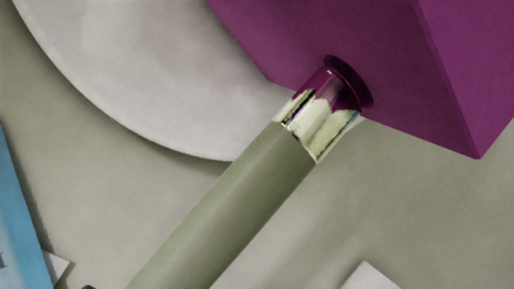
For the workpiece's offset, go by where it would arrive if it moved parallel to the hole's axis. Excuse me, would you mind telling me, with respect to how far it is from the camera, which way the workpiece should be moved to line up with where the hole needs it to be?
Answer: Nearer the camera

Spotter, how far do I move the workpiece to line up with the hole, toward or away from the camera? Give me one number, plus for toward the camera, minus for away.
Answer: +2 mm

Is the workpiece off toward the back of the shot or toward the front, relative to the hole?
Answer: Toward the back
